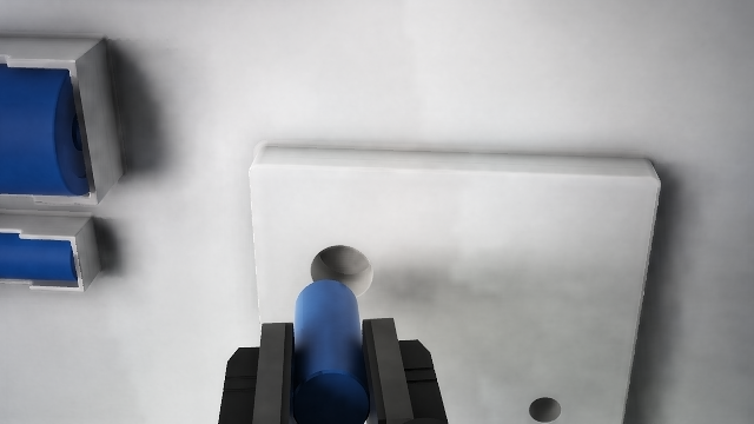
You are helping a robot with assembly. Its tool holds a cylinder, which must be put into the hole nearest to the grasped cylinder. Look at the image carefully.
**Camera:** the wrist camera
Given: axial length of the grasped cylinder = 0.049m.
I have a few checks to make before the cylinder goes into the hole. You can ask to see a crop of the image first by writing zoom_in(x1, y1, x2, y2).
zoom_in(190, 174, 440, 424)
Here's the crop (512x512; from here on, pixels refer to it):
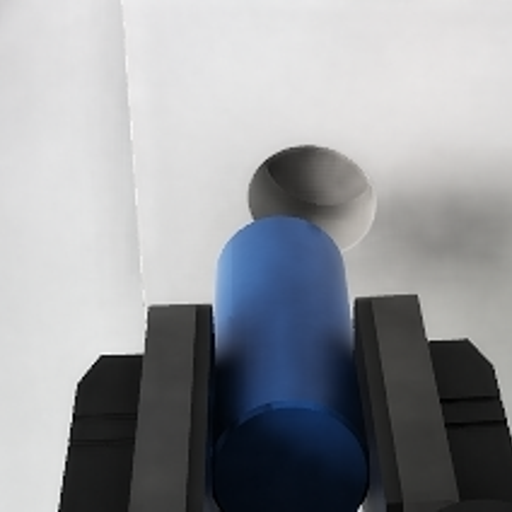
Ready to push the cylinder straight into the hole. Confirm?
Not yet. Swing the cylinder's tail end 7° left and 11° to the far side, pivoting on its leading end. Move the cylinder 2 mm right. Then guide it straight in.
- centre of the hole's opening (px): (311, 202)
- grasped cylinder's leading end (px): (280, 274)
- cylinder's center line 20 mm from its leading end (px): (284, 345)
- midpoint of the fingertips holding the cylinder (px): (287, 409)
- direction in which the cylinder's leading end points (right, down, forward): [-0.07, -0.30, 0.95]
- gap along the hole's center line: 18 mm
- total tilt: 13°
